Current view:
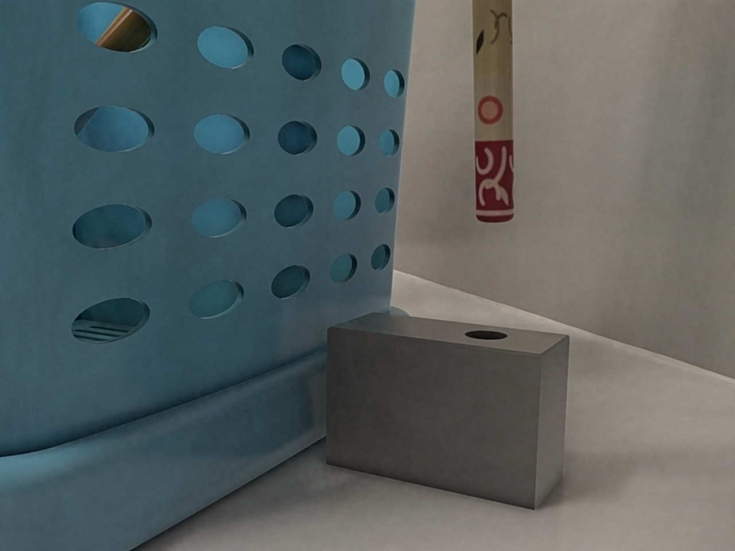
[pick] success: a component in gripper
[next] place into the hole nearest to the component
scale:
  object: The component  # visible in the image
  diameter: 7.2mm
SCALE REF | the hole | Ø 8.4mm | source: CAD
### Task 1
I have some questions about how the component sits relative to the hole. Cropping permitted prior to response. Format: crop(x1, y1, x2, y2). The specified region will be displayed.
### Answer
crop(350, 90, 680, 420)
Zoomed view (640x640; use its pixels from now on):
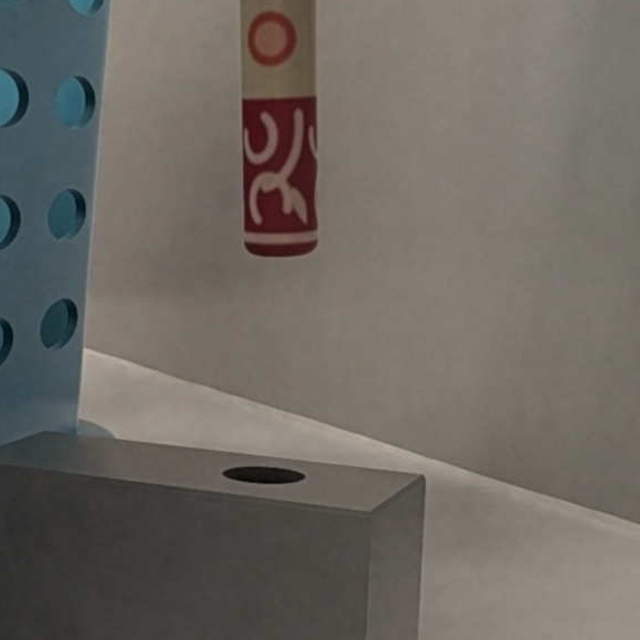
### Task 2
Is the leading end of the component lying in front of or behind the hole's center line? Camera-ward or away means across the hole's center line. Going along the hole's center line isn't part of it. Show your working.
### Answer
Bottom at (281, 254), hole at (263, 475)
Gap along the axis ≈ 22.9 mm
Pushed straight in, it lands at (272, 478)
Its miss has a component of 3.4 px toward the viewer
Scale that way ≈ 2.07 px/mm
Offset = 3.4 / 2.07 = 1.6 mm
=> In front
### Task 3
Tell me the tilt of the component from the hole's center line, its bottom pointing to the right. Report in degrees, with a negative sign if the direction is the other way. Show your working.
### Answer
Bottom at (281, 254)
20 mm back along its center line: (278, 50)
If it were straight, that would be at (289, 50)
The difference has a component of 10.5 px to the left
At about 10.36 px/mm, that's 10.5 / 10.36 = 1.0 mm
Its tail end leans asin(1.0 / 20) = 3° that way, so its bottom points to the right
=> +3
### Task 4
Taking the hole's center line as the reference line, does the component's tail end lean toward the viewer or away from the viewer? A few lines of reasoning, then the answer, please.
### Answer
If it were straight, the component would be seen about 86° from end-on
It's seen about 83° from end-on
Its tail end leans 86 - 83 = 3° toward the viewer, so its bottom points away from the viewer
=> Toward
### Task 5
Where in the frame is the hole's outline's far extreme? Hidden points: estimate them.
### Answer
(264, 466)
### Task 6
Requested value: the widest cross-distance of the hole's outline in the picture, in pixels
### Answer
84
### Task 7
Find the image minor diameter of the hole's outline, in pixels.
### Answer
17
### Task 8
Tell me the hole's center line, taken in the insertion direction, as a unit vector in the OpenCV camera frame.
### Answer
[-0.02, 0.99, 0.14]
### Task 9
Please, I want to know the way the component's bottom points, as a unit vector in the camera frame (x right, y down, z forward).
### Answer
[0.04, 0.98, 0.18]
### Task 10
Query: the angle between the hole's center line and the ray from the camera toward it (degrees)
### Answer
78
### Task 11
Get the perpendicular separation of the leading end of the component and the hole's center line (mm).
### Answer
1.9
